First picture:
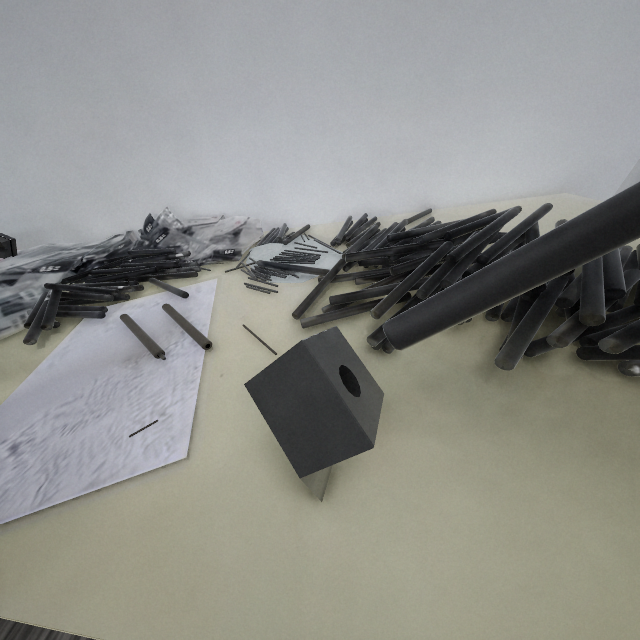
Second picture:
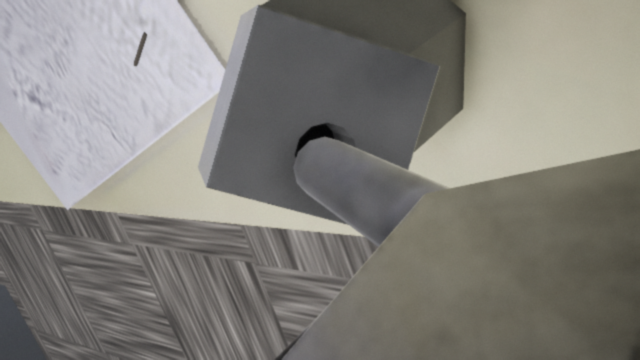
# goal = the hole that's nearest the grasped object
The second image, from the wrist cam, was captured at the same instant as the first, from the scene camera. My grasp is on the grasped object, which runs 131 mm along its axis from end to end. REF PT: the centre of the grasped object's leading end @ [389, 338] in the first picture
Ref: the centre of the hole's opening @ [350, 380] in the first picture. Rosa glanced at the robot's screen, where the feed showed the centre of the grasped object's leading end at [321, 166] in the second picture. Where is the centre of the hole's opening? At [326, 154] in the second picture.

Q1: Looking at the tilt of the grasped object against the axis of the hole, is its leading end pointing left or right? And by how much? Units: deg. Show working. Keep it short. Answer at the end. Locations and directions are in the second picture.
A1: Leading end at [321, 166]
30 mm back along its center line: [380, 199]
If it were straight, that would be at [365, 192]
The difference has a component of 15.3 px right
At about 6.72 px/mm, that's 15.3 / 6.72 = 2.3 mm
Its back end leans asin(2.3 / 30) = 4° that way, so its leading end points left
Answer: left, 4°
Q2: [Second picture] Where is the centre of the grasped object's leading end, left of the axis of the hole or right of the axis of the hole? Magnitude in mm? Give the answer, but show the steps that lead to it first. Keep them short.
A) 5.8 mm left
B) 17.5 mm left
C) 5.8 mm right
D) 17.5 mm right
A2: Leading end at [321, 166], hole at [326, 154]
Gap along the axis ≈ 21.8 mm
Pushed straight in, it lands at [299, 153]
Its miss has a component of 27.3 px left
Scale that way ≈ 4.67 px/mm
Offset = 27.3 / 4.67 = 5.8 mm
Answer: A
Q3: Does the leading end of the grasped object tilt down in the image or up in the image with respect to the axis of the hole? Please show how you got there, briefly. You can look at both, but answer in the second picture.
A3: Leading end at [321, 166]
30 mm back along its center line: [380, 199]
If it were straight, that would be at [365, 192]
The difference has a component of 8.3 px down in the image
At about 6.87 px/mm, that's 8.3 / 6.87 = 1.2 mm
Its back end leans asin(1.2 / 30) = 2° that way, so its leading end points up in the image
Answer: up
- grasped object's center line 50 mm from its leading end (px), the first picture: [571, 244]
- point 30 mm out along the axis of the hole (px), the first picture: [421, 338]
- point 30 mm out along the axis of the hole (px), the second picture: [364, 174]
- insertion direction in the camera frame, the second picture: [-0.21, -0.14, 0.97]
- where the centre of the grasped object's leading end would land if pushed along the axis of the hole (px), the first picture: [340, 368]
